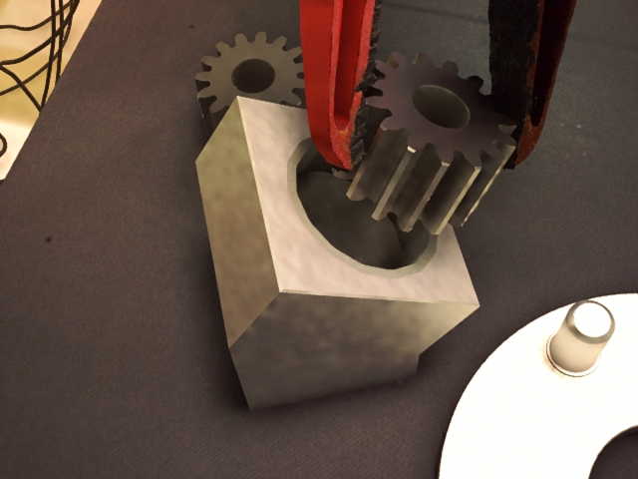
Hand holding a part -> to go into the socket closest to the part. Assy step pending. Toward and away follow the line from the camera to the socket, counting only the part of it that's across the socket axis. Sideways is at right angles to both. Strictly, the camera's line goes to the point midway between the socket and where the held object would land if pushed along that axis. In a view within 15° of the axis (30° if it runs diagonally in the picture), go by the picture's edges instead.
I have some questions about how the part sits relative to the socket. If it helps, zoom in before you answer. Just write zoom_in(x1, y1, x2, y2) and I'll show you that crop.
zoom_in(210, 10, 520, 320)
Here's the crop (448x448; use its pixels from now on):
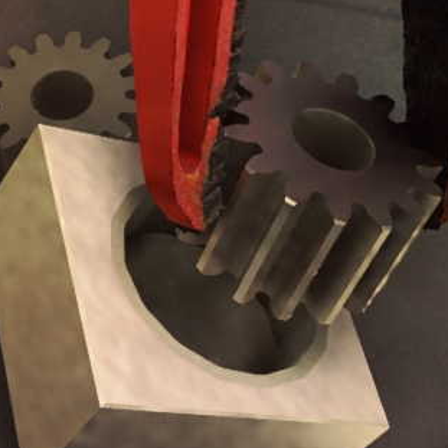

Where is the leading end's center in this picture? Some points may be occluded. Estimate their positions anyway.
[279, 238]

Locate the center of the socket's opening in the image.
[223, 277]

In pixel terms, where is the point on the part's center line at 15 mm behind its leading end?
[310, 181]

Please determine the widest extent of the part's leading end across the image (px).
225

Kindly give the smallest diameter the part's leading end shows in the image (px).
144

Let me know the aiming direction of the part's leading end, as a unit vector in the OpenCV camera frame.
[-0.31, 0.63, 0.72]

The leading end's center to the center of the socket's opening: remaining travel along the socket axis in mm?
14.8 mm

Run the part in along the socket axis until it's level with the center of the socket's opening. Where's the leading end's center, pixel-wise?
[237, 282]

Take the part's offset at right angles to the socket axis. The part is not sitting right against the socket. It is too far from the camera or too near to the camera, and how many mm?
Too far from the camera, by 1.8 mm.

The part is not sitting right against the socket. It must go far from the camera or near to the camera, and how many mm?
Near to the camera, by 1.8 mm.

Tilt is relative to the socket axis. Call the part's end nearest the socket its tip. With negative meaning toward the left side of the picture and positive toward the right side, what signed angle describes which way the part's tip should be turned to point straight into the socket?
-11°

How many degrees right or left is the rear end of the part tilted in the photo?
11° left.

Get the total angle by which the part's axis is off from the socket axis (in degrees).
11
